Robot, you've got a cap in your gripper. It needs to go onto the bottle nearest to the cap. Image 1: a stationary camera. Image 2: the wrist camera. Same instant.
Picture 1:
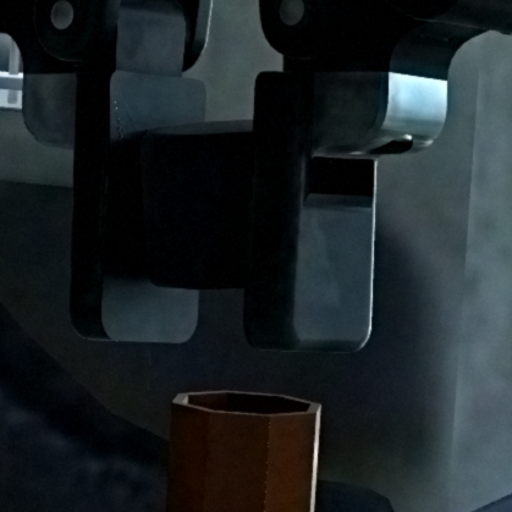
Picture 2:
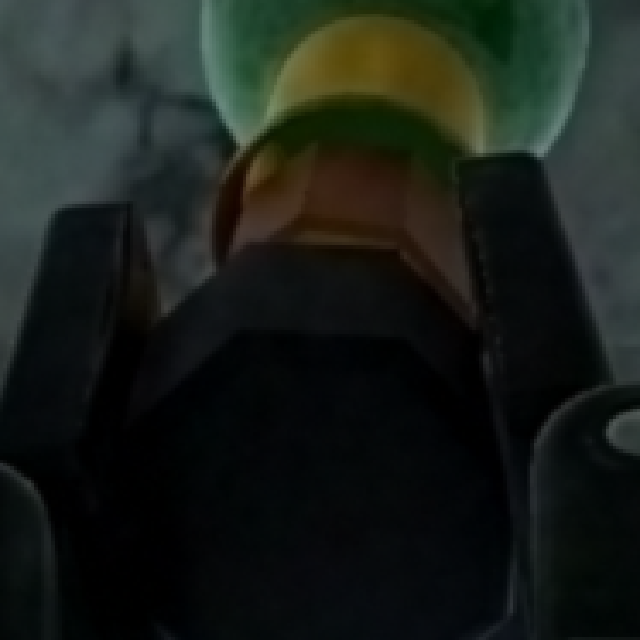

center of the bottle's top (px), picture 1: (246, 403)
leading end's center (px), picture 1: (240, 279)
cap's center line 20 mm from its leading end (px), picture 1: (232, 137)
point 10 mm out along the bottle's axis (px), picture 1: (251, 333)
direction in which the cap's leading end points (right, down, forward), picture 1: [0.05, 0.99, 0.16]
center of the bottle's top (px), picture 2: (340, 335)
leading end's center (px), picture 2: (316, 400)
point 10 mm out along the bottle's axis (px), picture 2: (331, 391)
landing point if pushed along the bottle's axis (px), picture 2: (334, 298)
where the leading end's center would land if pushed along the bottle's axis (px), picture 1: (233, 405)

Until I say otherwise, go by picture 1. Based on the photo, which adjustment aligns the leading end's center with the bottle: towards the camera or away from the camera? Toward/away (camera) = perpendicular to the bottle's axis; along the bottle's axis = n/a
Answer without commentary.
away

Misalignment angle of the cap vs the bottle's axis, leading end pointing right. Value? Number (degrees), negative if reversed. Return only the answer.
7

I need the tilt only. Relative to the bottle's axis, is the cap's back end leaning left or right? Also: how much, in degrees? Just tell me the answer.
left, 7 degrees

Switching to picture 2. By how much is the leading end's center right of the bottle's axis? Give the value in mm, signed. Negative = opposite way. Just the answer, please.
-1.0

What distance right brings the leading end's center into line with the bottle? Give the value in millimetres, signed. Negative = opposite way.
1.0
